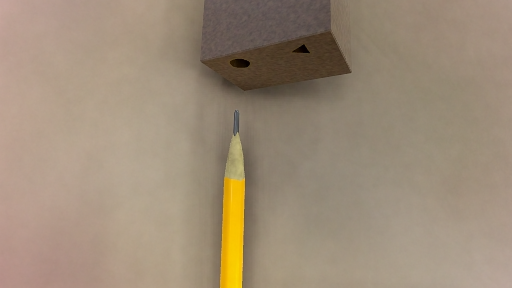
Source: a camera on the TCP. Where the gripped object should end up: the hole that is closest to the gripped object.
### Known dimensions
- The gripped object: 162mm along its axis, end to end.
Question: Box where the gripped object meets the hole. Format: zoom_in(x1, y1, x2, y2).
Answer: zoom_in(130, 20, 290, 180)
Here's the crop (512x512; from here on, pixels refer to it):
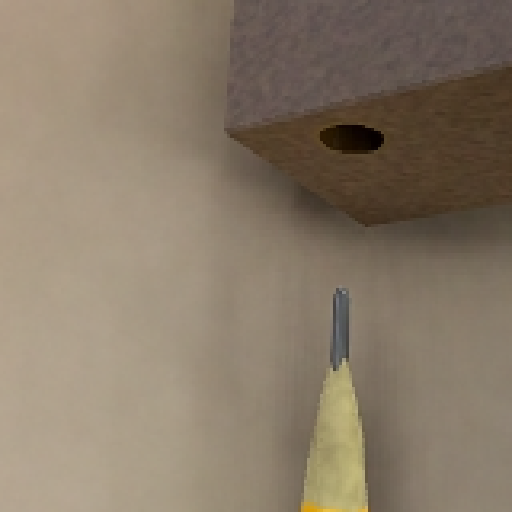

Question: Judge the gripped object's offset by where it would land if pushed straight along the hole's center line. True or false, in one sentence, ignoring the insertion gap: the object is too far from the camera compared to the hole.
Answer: True, it is too far from the camera.

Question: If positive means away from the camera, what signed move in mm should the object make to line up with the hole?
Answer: -8 mm

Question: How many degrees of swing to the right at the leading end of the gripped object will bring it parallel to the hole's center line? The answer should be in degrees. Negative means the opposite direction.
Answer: 1

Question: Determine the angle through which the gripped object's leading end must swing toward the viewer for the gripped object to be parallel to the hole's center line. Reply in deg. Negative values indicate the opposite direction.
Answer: 0
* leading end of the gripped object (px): (342, 287)
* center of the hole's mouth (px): (351, 139)
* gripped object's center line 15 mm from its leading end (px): (337, 413)
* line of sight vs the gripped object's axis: 73 degrees
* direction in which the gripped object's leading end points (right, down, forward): [0.02, -0.98, 0.18]
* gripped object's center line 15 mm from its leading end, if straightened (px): (336, 413)
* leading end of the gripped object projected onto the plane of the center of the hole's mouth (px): (347, 167)
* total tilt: 1 degree
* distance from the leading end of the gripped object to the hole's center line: 8 mm
